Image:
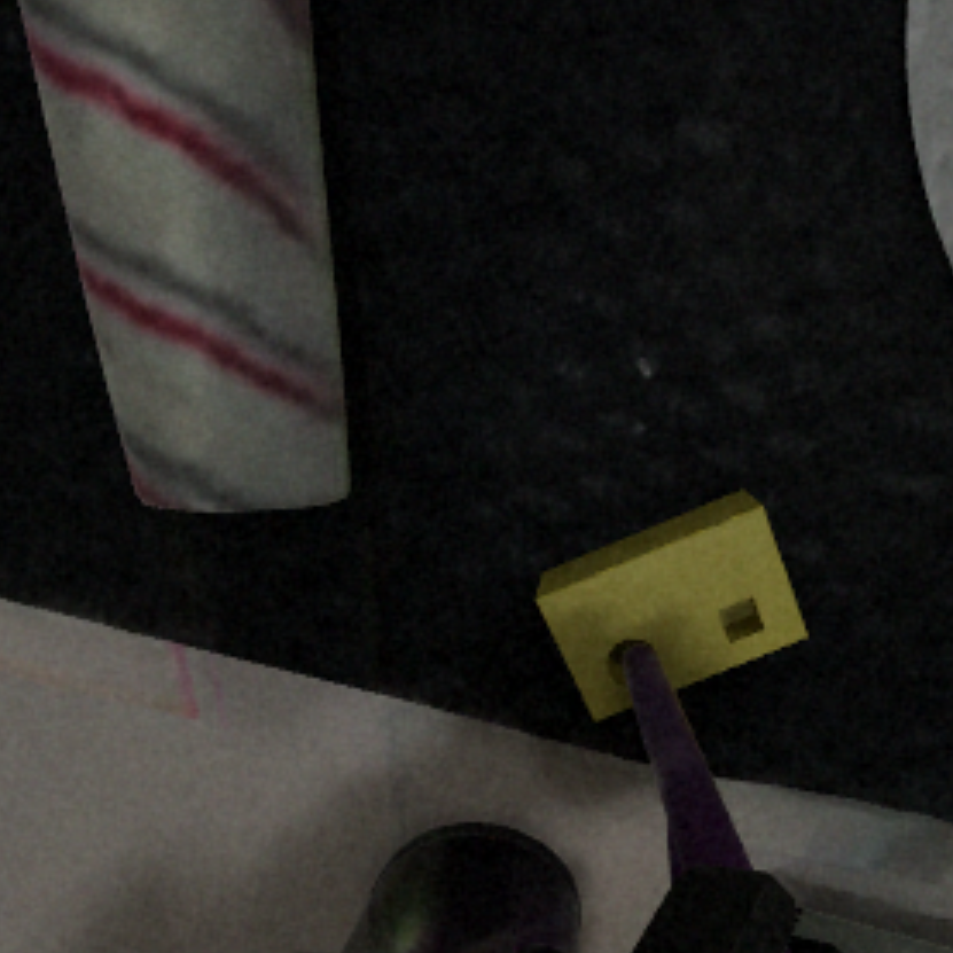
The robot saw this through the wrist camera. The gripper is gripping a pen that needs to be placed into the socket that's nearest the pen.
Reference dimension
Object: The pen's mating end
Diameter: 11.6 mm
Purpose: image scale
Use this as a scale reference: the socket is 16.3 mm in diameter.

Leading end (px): [639, 658]
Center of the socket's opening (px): [633, 663]
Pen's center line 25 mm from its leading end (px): [650, 691]
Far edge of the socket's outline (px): [636, 688]
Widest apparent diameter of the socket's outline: 54 px
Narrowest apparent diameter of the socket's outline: 49 px
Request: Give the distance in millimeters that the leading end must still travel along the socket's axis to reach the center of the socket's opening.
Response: Can't tell exactly at this size: probably 0 to 6 mm. A closer look would help.
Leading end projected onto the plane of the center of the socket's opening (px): [639, 656]
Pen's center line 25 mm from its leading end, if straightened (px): [644, 692]
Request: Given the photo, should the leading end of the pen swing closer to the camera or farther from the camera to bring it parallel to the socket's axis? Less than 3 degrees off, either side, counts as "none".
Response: none
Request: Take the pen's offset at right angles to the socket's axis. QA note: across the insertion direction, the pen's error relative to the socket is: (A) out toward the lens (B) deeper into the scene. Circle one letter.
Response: A
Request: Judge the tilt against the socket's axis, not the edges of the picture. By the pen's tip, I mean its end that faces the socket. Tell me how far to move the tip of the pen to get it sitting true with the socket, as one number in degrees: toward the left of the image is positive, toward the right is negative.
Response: -4°
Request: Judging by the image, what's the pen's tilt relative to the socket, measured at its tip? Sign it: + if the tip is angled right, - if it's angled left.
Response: -4°
